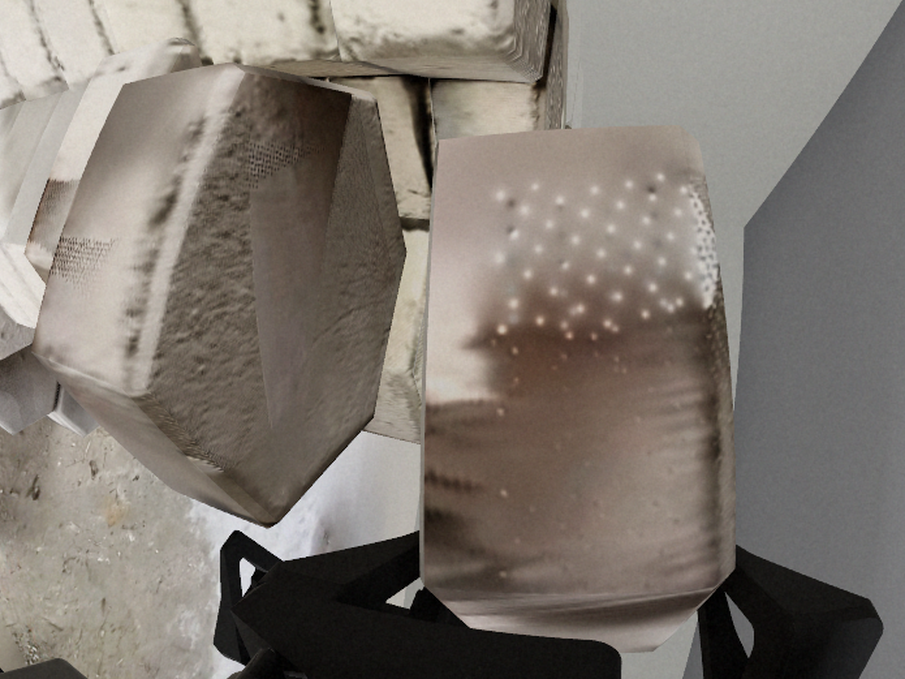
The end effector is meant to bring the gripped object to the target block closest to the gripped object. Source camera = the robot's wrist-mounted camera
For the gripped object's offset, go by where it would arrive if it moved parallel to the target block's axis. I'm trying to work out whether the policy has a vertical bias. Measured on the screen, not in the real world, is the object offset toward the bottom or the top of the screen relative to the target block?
Bottom
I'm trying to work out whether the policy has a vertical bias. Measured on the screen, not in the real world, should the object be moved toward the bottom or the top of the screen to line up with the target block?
Top
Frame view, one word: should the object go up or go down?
up
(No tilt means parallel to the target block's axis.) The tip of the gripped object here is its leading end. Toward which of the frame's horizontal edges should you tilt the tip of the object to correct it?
Toward the top edge
